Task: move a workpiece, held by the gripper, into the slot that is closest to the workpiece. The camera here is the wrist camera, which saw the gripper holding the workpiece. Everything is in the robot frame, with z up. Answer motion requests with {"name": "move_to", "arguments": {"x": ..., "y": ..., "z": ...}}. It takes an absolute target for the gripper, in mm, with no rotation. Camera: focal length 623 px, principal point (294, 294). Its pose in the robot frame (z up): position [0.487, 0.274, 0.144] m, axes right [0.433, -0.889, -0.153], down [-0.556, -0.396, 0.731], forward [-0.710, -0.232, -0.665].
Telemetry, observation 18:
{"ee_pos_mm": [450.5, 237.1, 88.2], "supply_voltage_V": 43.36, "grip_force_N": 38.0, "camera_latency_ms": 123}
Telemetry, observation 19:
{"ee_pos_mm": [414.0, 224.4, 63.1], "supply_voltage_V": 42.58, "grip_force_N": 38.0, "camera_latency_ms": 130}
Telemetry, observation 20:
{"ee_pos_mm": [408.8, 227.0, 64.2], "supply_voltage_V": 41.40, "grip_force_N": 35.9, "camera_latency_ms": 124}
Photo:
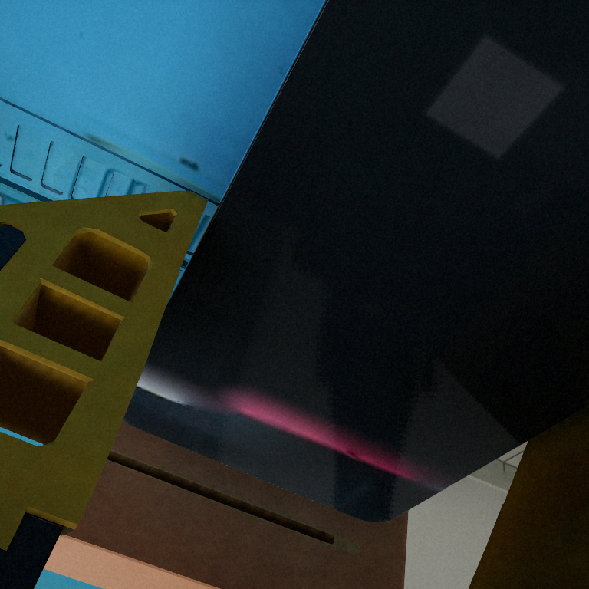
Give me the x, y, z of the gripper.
[408.8, 227.0, 64.2]

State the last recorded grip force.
35.9 N

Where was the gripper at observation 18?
[450.5, 237.1, 88.2]
